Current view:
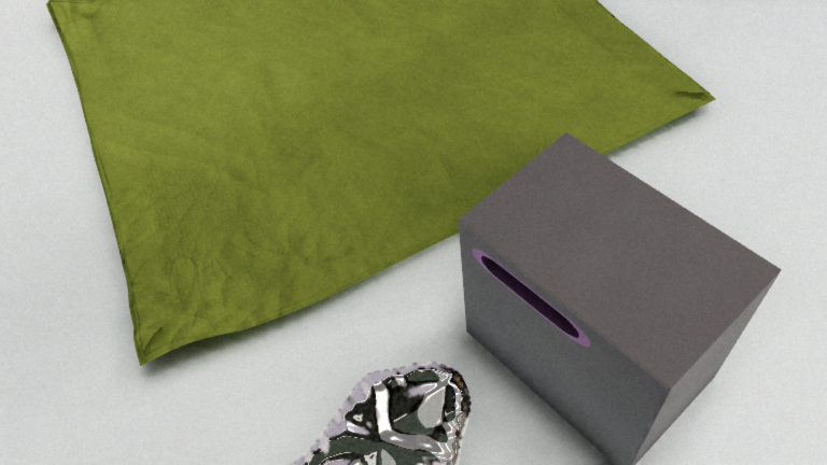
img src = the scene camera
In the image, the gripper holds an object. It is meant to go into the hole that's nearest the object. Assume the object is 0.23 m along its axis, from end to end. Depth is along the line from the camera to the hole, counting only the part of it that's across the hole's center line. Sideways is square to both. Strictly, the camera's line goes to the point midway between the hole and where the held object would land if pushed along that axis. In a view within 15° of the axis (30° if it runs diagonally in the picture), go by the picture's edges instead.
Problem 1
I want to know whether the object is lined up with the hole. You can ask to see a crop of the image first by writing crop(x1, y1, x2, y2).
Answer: crop(300, 105, 660, 465)
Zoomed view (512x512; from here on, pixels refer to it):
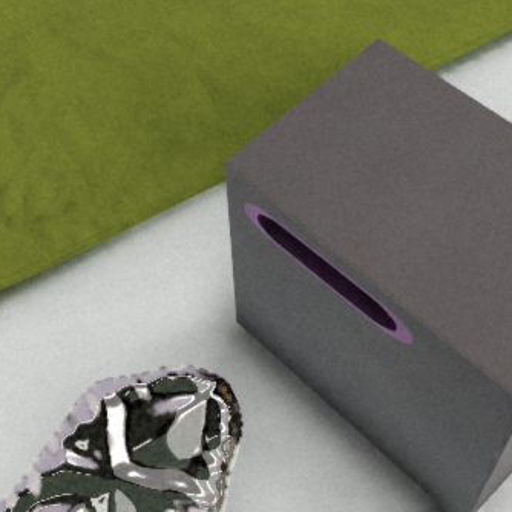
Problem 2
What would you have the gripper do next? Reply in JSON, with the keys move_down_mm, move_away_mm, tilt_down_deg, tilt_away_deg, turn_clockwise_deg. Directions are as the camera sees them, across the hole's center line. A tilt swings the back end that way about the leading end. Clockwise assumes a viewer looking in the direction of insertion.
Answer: {"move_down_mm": -2.2, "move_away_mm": -0.1, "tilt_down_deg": -1, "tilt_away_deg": -1, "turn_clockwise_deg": 0}
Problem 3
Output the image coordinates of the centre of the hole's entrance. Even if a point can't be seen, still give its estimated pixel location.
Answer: (323, 270)
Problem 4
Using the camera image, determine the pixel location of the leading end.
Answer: (224, 381)
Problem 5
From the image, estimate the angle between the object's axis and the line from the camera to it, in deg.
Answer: 77
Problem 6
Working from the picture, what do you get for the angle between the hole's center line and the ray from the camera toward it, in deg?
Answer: 67
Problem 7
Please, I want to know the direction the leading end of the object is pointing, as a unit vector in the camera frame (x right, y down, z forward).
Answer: [0.73, -0.61, 0.31]
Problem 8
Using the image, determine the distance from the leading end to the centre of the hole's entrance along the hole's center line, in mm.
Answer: 22.2
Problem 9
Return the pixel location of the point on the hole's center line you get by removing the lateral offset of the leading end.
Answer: (214, 369)
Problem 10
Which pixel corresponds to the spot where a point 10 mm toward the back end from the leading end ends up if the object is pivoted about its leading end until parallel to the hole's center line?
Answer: (171, 429)
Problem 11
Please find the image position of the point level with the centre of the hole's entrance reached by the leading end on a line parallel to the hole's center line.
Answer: (334, 281)
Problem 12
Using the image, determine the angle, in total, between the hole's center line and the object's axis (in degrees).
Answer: 2
